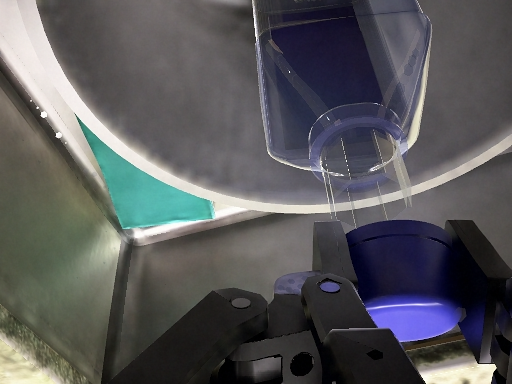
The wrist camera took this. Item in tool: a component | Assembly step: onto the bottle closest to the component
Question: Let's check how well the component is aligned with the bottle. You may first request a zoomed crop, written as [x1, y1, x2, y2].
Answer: [260, 120, 510, 370]
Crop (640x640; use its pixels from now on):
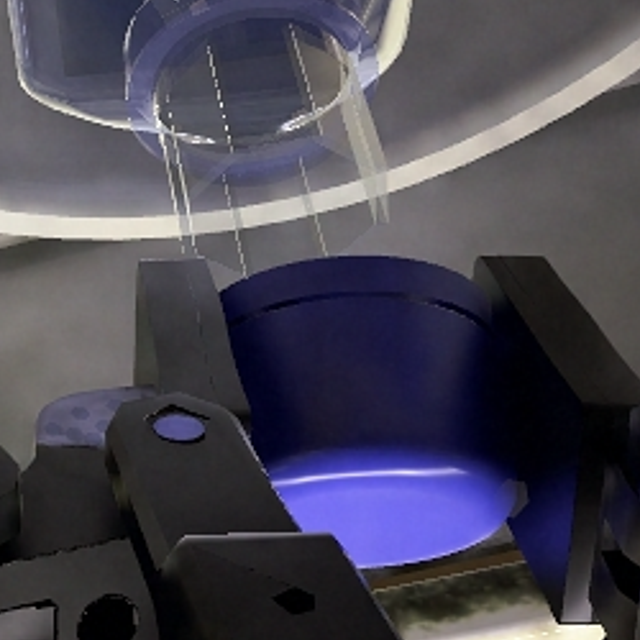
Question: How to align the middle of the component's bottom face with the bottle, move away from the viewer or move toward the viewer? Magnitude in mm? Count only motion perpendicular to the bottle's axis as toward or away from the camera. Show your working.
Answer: Leading end at (339, 327), bottle at (283, 213)
Gap along the axis ≈ 19.0 mm
Pushed straight on, it lands at (305, 198)
Its miss has a component of 9.0 px toward the viewer
Scale that way ≈ 5.62 px/mm
Offset = 9.0 / 5.62 = 1.6 mm
Answer: Away, 1.6 mm
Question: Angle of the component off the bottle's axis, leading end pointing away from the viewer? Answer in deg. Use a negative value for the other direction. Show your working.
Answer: If it were straight, the component would be seen about 54° from end-on
It's seen about 64° from end-on
Its rear end leans 64 - 54 = 10° away from the viewer, so its leading end points toward the viewer
Answer: -10
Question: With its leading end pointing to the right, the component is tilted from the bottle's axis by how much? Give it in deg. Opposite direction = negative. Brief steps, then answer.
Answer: Leading end at (339, 327)
20 mm back along its center line: (358, 504)
If it were straight, that would be at (382, 485)
The difference has a component of 27.5 px to the left
At about 10.19 px/mm, that's 27.5 / 10.19 = 2.7 mm
Its rear end leans asin(2.7 / 20) = 8° that way, so its leading end points to the right
Answer: +8
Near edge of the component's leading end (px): (318, 258)
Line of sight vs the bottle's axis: 49°
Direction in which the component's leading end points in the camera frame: [0.02, -0.85, 0.53]
